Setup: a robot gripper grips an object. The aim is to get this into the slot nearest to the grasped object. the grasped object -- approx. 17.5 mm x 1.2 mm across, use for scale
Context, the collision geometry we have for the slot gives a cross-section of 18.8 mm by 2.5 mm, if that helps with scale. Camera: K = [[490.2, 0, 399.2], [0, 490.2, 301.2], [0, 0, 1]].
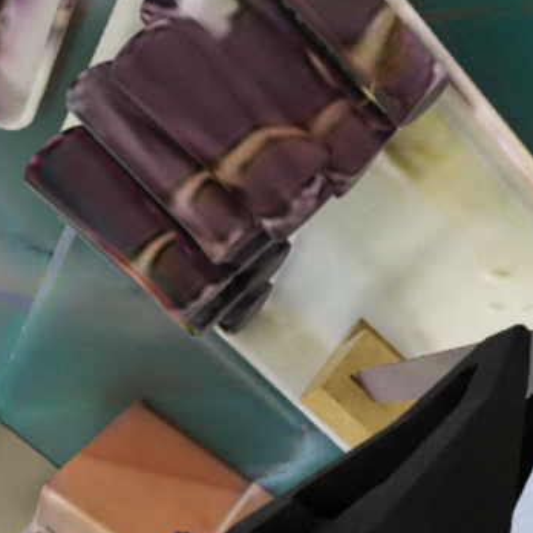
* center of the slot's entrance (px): [363, 388]
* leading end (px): [362, 387]
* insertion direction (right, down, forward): [-0.50, 0.35, 0.79]
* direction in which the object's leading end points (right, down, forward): [-0.40, 0.20, 0.89]
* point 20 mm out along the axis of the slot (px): [382, 379]
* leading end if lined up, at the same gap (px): [371, 384]
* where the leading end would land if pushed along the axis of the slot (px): [355, 390]

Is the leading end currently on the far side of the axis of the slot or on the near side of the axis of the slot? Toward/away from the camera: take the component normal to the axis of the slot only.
near side

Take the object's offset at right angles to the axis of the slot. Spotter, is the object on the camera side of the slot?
Yes

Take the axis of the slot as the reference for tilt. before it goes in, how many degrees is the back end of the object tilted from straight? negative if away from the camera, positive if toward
+10°

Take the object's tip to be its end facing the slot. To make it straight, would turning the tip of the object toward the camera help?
Yes

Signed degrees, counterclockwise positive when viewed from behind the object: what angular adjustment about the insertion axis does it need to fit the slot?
+17
